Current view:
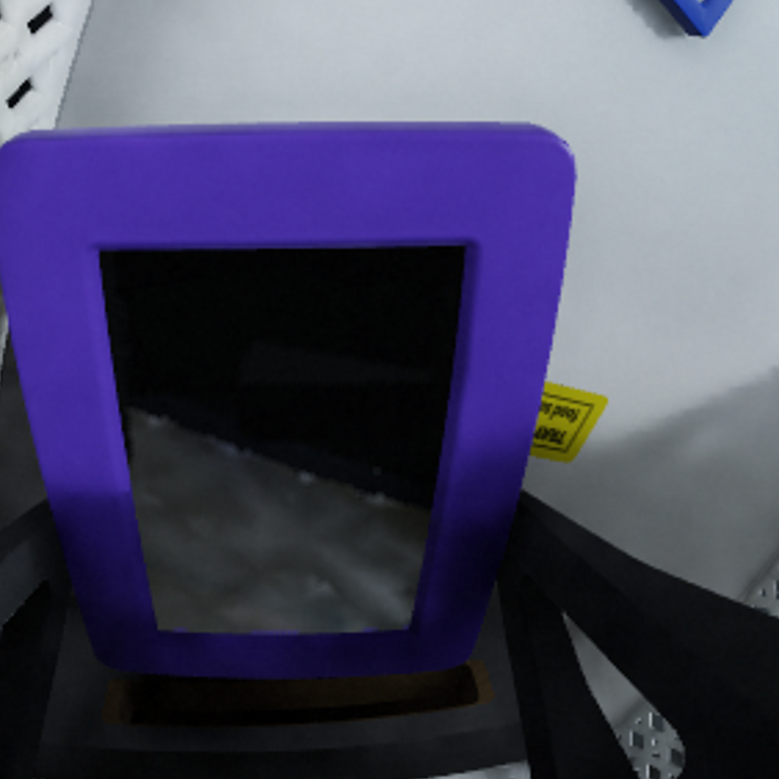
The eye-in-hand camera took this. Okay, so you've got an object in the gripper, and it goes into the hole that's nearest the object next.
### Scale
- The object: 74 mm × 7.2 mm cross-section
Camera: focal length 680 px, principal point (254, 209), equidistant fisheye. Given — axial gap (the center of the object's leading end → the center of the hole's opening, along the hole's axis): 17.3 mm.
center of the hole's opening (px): (299, 701)
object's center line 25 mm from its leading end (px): (283, 592)
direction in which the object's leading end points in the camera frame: [0.03, 0.95, 0.32]
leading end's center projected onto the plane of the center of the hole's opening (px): (284, 708)
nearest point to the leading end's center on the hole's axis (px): (299, 660)
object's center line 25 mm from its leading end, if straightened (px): (280, 590)

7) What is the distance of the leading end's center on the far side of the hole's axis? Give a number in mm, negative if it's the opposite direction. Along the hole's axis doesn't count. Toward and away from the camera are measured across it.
-2

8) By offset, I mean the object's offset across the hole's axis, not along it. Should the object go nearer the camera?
No

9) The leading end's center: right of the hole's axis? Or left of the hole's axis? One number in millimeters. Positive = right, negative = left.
-3

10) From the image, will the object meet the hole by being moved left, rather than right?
No

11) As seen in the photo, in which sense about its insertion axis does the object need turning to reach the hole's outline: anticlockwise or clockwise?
anticlockwise

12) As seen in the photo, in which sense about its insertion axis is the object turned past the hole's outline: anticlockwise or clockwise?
clockwise

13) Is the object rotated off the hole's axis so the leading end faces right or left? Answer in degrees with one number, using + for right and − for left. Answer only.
-1

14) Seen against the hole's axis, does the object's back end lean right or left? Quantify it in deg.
1 degree right
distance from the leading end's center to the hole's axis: 4 mm
